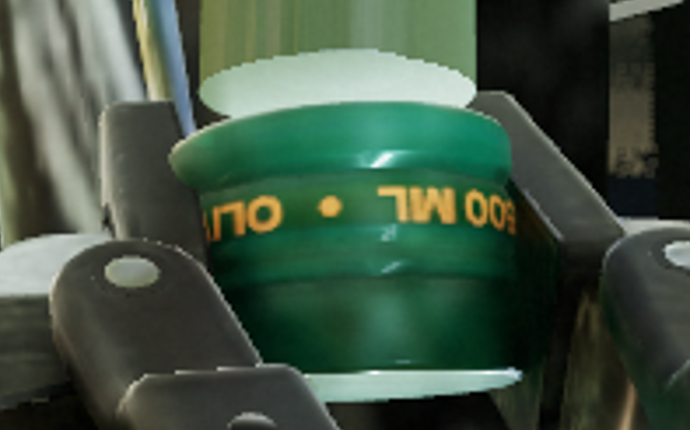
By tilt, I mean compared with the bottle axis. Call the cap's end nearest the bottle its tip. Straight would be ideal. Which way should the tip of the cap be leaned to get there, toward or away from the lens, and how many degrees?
Away from the lens, 2°

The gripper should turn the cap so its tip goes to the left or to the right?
So the tip goes to the right.

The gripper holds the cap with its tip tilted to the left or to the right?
The tip is tilted to the left.

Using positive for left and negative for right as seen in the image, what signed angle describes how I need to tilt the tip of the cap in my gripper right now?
-4°
